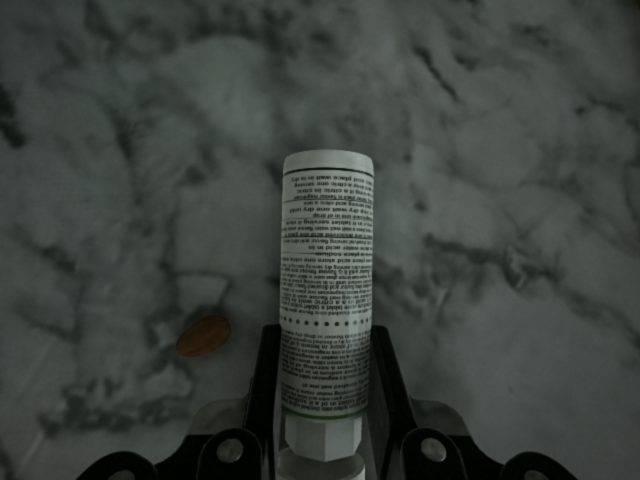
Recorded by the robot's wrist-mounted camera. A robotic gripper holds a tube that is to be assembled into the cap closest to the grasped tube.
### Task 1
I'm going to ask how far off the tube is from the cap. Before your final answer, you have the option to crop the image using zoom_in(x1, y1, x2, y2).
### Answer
zoom_in(150, 140, 490, 480)
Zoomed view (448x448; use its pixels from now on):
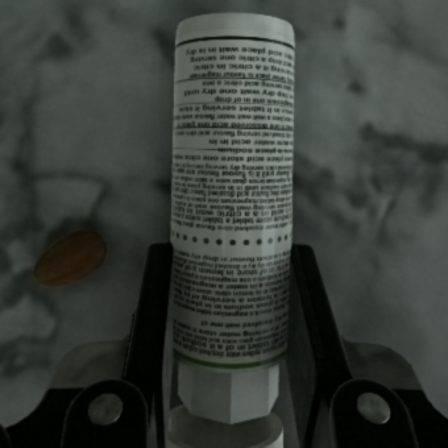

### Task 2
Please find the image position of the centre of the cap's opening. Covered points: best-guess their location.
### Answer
[221, 423]

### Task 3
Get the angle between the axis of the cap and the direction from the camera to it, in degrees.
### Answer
67

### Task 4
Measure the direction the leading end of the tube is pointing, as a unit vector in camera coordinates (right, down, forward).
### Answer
[-0.02, 1.00, -0.03]

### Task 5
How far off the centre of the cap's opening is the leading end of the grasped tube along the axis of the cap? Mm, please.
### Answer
6.0 mm

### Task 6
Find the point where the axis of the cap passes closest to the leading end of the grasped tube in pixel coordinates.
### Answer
[221, 395]

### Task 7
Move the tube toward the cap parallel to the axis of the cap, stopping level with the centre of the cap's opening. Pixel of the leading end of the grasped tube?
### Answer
[227, 422]

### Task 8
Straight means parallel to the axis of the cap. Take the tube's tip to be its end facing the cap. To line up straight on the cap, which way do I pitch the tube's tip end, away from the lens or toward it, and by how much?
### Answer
Toward the lens, 7°

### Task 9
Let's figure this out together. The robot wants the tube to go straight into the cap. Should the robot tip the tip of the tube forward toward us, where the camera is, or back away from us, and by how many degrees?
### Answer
Forward toward us, 7 degrees.

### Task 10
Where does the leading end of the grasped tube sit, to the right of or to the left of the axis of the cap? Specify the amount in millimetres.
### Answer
1.5 mm right

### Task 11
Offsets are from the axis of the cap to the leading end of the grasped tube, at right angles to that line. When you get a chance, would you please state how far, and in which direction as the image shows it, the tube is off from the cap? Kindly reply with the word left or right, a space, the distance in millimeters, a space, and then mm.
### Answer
right 1.5 mm
